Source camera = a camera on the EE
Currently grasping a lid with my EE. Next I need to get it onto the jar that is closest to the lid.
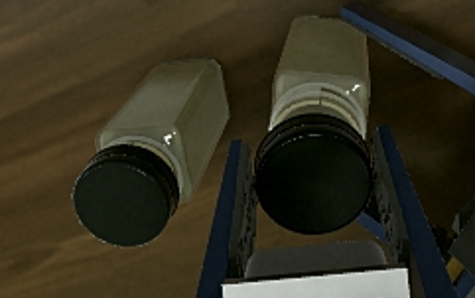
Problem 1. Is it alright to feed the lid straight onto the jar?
No. Swing the lid's back end 7° left, pivoting on its leading end. Then slide it straight on.
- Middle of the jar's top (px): [315, 142]
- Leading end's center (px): [312, 165]
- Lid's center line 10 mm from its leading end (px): [314, 181]
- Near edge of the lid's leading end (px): [318, 112]
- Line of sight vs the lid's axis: 31°
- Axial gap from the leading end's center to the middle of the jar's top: 17.5 mm
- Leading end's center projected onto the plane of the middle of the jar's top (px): [315, 140]
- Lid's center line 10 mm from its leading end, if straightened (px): [310, 181]
